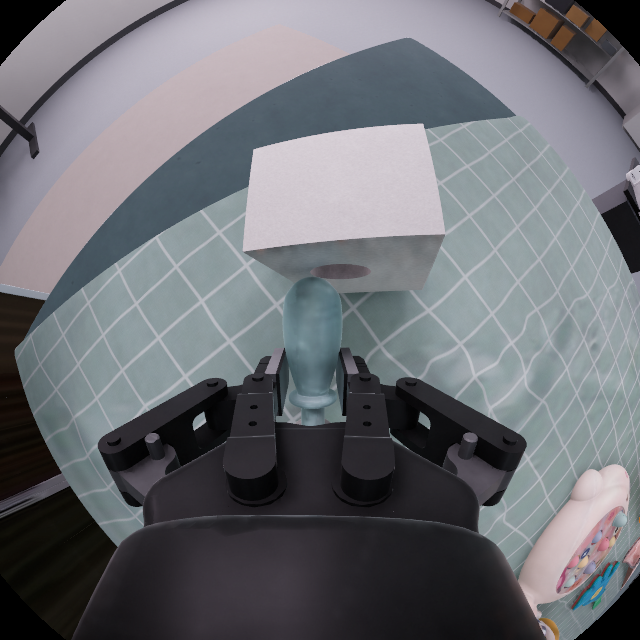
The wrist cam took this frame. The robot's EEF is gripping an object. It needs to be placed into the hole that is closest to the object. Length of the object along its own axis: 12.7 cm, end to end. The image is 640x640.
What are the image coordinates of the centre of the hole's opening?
(340, 272)
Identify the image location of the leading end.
(312, 276)
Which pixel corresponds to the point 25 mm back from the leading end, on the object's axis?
(312, 323)
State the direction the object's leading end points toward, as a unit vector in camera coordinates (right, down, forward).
[0.00, -1.00, -0.06]
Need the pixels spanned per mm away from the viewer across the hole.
0.5
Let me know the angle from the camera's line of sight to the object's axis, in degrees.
85
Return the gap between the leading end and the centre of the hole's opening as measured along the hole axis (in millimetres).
2.4
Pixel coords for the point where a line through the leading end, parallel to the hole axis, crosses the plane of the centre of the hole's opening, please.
(312, 272)
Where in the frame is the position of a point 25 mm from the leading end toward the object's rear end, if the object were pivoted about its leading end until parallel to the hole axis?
(312, 323)
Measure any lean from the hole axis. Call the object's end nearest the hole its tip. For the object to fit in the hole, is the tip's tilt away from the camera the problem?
No
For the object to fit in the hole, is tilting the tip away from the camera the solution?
Yes
